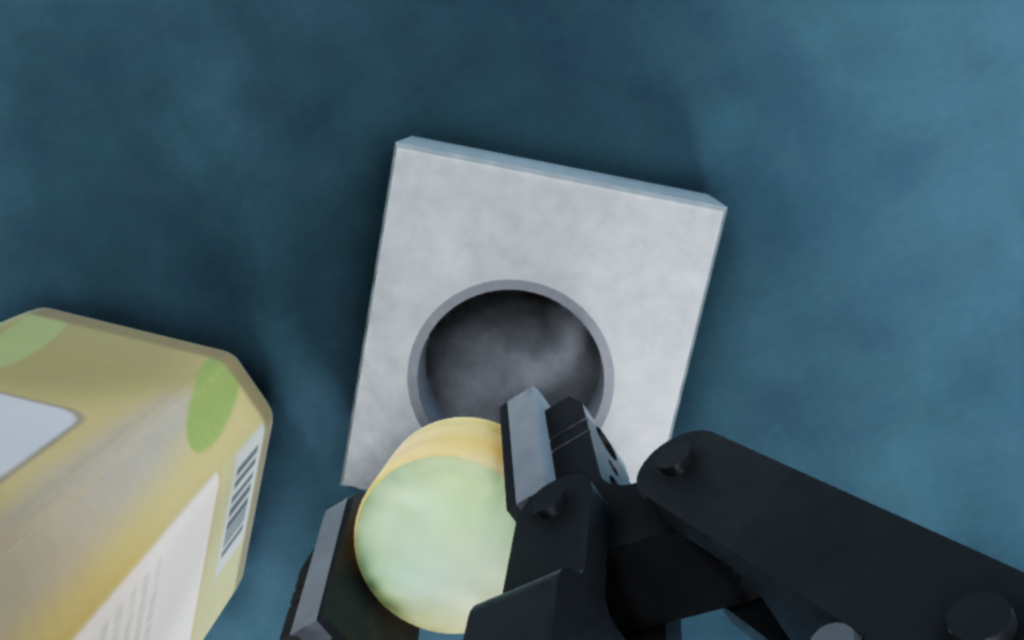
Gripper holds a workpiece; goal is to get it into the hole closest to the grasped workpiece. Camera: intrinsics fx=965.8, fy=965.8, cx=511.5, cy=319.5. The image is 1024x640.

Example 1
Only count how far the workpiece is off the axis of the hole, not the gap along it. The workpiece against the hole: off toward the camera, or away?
away
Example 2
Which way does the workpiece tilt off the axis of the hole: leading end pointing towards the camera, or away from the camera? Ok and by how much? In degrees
Away, 3°
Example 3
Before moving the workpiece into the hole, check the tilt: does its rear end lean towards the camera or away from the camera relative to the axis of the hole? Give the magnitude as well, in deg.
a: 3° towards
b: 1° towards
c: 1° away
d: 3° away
a
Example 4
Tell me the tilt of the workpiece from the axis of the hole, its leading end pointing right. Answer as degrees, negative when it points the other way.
4
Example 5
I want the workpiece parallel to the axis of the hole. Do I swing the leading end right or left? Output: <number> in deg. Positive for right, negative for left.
-4
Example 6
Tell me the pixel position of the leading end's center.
(467, 501)
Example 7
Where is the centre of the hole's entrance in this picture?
(510, 381)
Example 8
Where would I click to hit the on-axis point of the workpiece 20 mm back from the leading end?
(449, 545)
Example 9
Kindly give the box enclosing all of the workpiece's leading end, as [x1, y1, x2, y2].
[382, 416, 555, 583]
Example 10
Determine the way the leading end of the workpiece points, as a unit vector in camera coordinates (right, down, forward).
[0.10, -0.18, 0.98]
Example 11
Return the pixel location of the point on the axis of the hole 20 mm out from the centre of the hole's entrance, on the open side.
(505, 416)
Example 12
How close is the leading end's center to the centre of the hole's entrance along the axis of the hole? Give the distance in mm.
10 mm
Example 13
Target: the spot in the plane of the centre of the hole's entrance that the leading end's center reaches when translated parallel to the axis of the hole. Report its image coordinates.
(472, 479)
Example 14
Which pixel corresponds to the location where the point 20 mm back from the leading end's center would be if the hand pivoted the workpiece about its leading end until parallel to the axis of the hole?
(457, 552)
